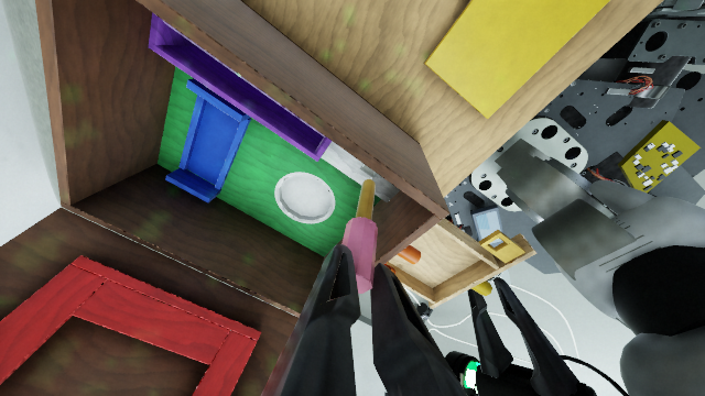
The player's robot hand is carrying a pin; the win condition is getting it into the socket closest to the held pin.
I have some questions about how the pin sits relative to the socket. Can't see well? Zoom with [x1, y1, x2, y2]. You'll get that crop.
[320, 120, 440, 240]
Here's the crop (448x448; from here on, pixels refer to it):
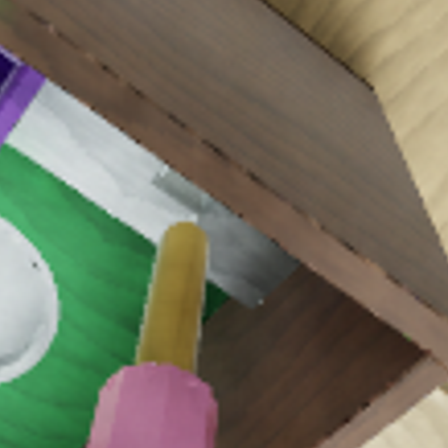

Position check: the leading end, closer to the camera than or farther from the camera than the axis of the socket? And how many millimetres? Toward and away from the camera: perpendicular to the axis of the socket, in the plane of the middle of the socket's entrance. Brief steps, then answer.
Leading end at (186, 229), socket at (197, 177)
Gap along the axis ≈ 10.8 mm
Pushed straight in, it lands at (190, 192)
Its miss has a component of 15.3 px farther from the camera
Scale that way ≈ 6.66 px/mm
Offset = 15.3 / 6.66 = 2.3 mm
=> Farther, 2.3 mm

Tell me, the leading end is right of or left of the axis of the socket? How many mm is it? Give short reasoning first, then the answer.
Leading end at (186, 229), socket at (197, 177)
Gap along the axis ≈ 10.8 mm
Pushed straight in, it lands at (190, 192)
Its miss has a component of 5.8 px left
Scale that way ≈ 7.32 px/mm
Offset = 5.8 / 7.32 = 0.8 mm
=> Left, 0.8 mm

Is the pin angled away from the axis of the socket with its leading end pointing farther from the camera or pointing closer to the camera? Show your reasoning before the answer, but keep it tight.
Leading end at (186, 229)
30 mm back along its center line: (158, 406)
If it were straight, that would be at (173, 378)
The difference has a component of 32.0 px farther from the camera
At about 7.9 px/mm, that's 32.0 / 7.9 = 4.1 mm
Its back end leans asin(4.1 / 30) = 8° that way, so its leading end points closer to the camera
=> Closer
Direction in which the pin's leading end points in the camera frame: [0.15, -0.64, 0.75]
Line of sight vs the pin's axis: 36°
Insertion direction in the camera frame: [0.11, -0.54, 0.83]
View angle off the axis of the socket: 25°
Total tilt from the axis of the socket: 8°
